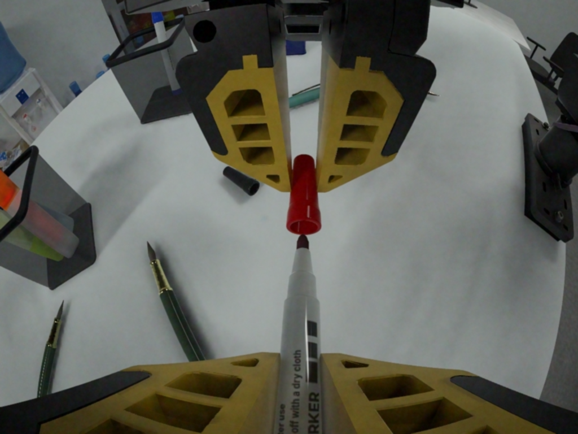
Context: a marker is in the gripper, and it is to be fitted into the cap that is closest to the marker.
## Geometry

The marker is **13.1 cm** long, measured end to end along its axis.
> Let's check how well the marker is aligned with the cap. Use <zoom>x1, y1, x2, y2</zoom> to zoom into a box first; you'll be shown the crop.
<zoom>260, 200, 360, 300</zoom>
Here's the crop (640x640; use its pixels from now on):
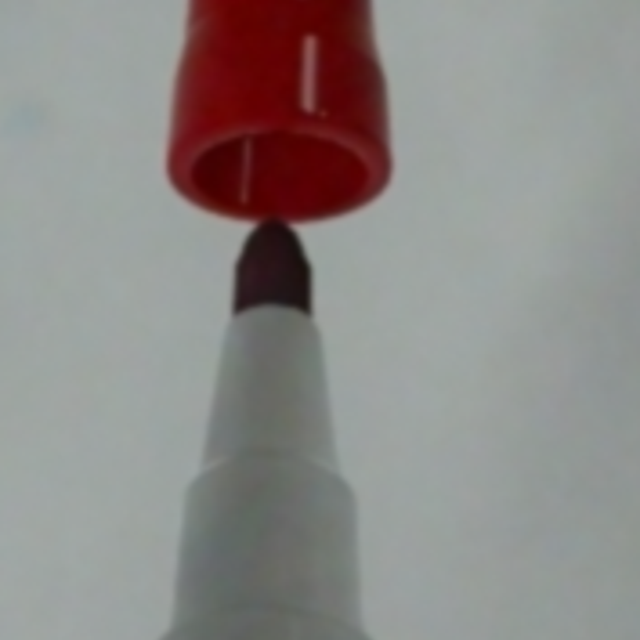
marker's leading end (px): (273,222)
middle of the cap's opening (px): (279,176)
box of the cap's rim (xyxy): [194, 134, 365, 215]
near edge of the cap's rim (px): (280,134)
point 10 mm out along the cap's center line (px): (277,328)
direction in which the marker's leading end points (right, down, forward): [0.05, -0.69, 0.72]
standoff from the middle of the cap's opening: 3.4 mm
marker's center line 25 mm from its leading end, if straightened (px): (264,637)

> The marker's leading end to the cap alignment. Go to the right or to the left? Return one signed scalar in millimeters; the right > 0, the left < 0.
0.3

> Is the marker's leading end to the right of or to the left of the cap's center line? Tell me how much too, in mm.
left, 0.3 mm

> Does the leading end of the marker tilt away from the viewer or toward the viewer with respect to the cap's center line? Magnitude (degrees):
away, 16°

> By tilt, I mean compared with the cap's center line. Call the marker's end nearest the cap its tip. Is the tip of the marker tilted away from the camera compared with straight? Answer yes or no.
yes

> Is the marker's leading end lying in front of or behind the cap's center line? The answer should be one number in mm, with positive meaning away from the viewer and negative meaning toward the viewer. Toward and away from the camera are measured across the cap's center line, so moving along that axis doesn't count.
-0.5

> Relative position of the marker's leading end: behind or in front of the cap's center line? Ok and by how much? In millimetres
in front, 0.5 mm
